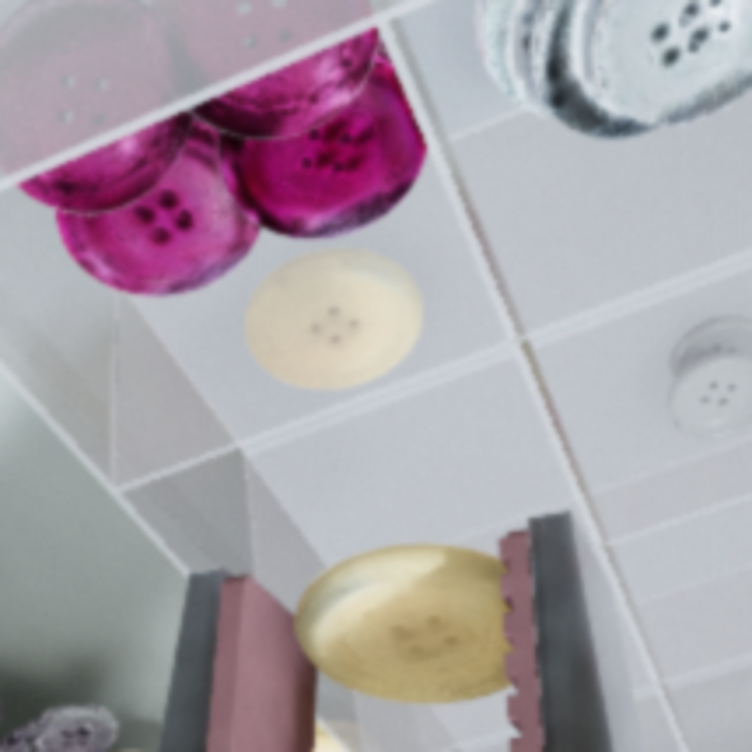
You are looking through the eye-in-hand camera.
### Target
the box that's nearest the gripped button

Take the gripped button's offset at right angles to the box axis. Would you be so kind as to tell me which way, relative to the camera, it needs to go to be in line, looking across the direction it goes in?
Away from the camera

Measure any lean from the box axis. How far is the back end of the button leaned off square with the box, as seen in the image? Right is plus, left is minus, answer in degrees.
-10.1°

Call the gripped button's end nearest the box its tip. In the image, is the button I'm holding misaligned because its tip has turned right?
Yes

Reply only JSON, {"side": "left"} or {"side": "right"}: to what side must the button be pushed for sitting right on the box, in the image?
{"side": "left"}

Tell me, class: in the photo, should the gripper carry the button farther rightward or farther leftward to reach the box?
It should carry it farther leftward.
